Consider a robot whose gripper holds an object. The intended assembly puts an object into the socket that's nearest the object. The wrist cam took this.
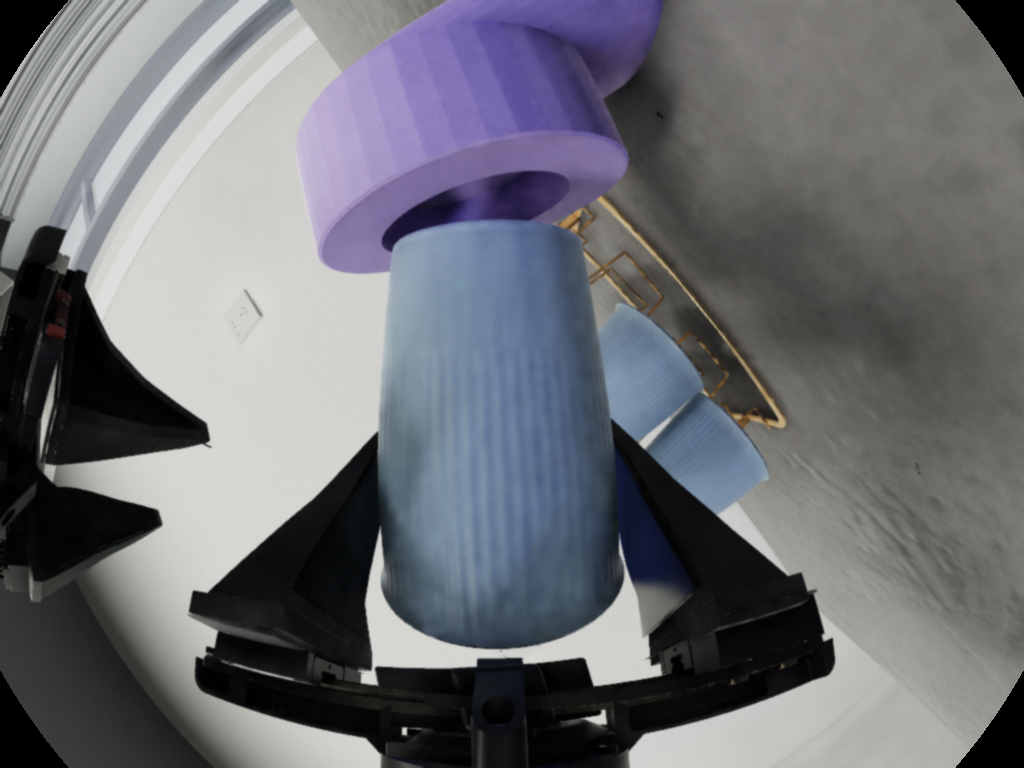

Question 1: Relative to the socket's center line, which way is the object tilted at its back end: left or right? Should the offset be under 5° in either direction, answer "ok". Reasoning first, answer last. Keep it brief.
Leading end at [487, 244]
50 mm back along its center line: [493, 405]
If it were straight, that would be at [537, 397]
The difference has a component of 44.3 px left
At about 3.23 px/mm, that's 44.3 / 3.23 = 13.7 mm
Its back end leans asin(13.7 / 50) = 16° that way, so its leading end points right
Answer: Left
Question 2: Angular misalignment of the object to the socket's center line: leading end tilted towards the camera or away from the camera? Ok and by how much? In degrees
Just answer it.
0°
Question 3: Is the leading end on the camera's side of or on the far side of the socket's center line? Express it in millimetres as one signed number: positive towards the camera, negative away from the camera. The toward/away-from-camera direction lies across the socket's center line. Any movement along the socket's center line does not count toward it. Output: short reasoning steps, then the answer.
Leading end at [487, 244], socket at [477, 216]
Gap along the axis ≈ 10.7 mm
Pushed straight in, it lands at [476, 212]
Its miss has a component of 3.9 px towards the camera
Scale that way ≈ 0.91 px/mm
Offset = 3.9 / 0.91 = 4.3 mm
Answer: 4.3
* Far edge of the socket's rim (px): [484, 238]
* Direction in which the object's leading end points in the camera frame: [-0.04, -0.99, -0.12]
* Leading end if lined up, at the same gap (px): [487, 247]
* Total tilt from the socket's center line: 16°
